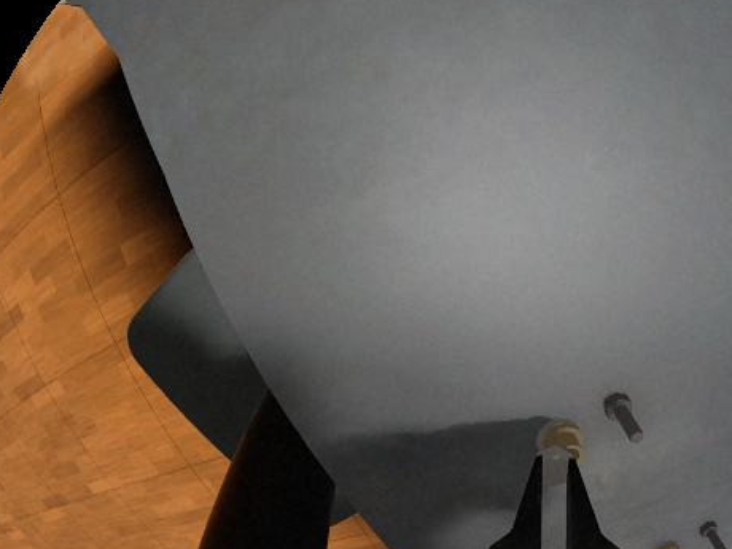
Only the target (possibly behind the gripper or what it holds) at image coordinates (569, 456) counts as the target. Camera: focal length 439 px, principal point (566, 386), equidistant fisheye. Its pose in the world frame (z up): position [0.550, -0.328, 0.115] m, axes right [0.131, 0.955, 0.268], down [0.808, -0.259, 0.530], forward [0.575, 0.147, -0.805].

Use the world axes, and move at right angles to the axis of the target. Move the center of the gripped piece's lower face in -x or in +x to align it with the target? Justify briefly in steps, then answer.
Move right ≈ 5.1 mm, along [-0.13, 0.99, 0.00]
Move away from the camera ≈ 3.3 mm, along [0.99, 0.13, 0.00]
x: 5.1 × -0.13 + 3.3 × 0.99 = 2.6 mm
Answer: +x

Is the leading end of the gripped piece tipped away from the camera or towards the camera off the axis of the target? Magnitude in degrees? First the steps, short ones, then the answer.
If it were straight, the gripped piece would be seen about 45° from end-on
It's seen about 38° from end-on
Its rear end leans 45 - 38 = 7° towards the camera, so its leading end points away from the camera
Answer: away, 7°

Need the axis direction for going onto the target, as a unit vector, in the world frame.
[0.00, 0.00, -1.00]

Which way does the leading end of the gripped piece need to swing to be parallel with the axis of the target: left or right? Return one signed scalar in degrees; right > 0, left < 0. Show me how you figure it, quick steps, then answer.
Leading end at (554, 461)
10 mm back along its center line: (555, 482)
If it were straight, that would be at (562, 483)
The difference has a component of 6.5 px left
At about 3.31 px/mm, that's 6.5 / 3.31 = 2.0 mm
Its rear end leans asin(2.0 / 10) = 12° that way, so its leading end points right
Answer: -12

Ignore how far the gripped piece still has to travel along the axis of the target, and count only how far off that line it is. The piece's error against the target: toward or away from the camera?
Toward

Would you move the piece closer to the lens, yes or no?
No

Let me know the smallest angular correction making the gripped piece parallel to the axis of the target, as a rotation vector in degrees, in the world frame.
[-12, 6, 0]

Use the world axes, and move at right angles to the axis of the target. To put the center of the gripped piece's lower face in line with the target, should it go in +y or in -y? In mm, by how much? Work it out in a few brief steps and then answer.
Move right ≈ 5.1 mm, along [-0.13, 0.99, 0.00]
Move away from the camera ≈ 3.3 mm, along [0.99, 0.13, 0.00]
y: 5.1 × 0.99 + 3.3 × 0.13 = 5.5 mm
Answer: +y, 5.5 mm

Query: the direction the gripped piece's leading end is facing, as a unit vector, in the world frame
[0.11, 0.21, -0.97]
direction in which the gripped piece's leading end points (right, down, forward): [-0.04, -0.48, 0.88]
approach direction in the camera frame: [-0.27, -0.53, 0.80]
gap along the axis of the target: 2.9 mm
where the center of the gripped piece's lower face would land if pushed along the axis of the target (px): (552, 455)
